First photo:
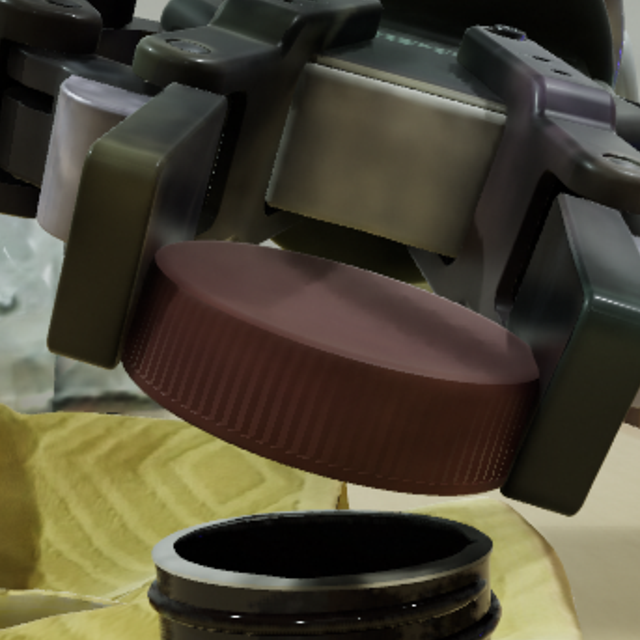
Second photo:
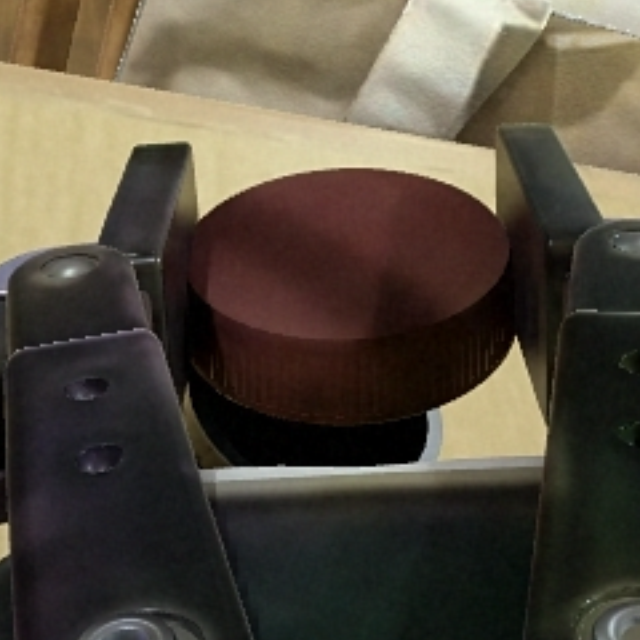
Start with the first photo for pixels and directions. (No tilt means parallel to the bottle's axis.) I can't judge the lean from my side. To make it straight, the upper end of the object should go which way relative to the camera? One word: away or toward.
away
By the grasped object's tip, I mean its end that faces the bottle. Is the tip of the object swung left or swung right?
It's swung left.
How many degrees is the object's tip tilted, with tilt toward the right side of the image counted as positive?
-18.9°
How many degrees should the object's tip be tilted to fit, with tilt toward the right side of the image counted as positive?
18.9°
